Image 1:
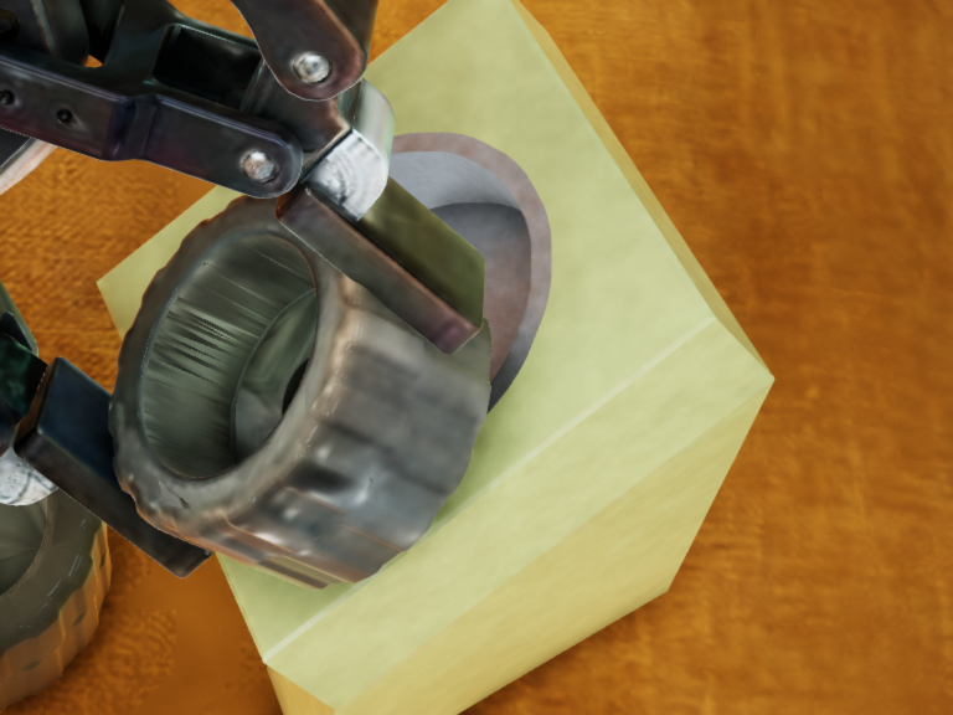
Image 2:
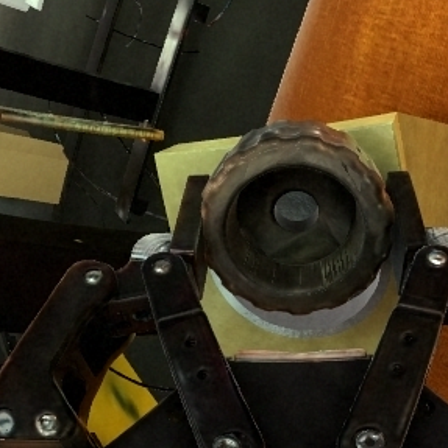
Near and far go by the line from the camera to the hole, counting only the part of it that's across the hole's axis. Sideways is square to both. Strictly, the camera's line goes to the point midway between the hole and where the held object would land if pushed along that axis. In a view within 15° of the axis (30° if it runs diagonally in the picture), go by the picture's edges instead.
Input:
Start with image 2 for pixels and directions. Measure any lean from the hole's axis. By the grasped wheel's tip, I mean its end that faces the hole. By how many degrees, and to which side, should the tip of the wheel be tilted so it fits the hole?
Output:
11° to the right

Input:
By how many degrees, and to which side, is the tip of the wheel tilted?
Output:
11° to the left

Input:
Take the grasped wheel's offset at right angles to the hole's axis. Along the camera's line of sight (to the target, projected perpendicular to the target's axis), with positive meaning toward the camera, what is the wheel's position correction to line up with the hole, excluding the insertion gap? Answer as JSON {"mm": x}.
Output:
{"mm": -24.1}

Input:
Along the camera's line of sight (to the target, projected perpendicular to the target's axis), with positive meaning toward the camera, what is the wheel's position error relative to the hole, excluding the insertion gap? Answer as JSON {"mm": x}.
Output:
{"mm": 24.1}
